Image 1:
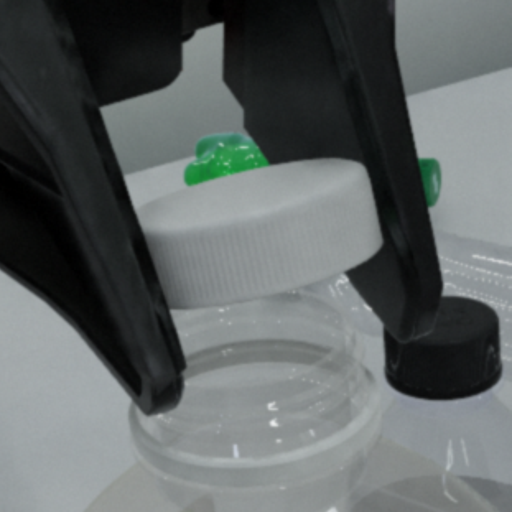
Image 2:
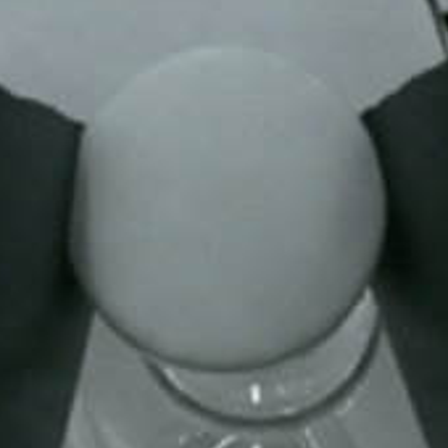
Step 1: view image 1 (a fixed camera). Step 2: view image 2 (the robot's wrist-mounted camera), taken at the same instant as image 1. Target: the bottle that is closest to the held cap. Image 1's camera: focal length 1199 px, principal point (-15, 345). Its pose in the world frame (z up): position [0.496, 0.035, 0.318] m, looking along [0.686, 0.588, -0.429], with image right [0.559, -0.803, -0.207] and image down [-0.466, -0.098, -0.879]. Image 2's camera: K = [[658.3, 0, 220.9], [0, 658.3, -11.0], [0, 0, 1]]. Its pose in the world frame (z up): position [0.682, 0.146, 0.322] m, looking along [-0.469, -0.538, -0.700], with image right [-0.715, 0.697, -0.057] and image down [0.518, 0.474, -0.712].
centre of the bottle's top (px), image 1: (241, 333)
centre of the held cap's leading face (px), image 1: (254, 267)
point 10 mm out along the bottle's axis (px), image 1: (234, 277)
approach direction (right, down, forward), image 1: [0.21, 0.88, 0.43]
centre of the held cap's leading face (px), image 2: (225, 212)
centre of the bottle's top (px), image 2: (253, 246)
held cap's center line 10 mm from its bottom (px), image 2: (223, 190)
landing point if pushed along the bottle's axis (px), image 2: (229, 247)
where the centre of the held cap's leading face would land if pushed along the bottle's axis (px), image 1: (262, 327)
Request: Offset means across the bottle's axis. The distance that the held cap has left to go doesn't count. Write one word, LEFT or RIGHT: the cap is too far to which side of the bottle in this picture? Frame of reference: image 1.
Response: RIGHT
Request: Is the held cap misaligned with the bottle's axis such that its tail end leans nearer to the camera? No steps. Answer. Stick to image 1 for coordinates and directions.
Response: no
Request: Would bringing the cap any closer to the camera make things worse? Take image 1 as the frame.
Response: No
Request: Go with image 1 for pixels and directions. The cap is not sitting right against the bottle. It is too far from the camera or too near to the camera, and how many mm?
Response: Too far from the camera, by 1 mm.
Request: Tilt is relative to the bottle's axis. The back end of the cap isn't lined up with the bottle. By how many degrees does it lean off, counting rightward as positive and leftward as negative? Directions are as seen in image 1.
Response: -5.5°
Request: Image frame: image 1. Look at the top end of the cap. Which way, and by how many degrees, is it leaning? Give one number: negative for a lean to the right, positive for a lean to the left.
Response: +5.5°
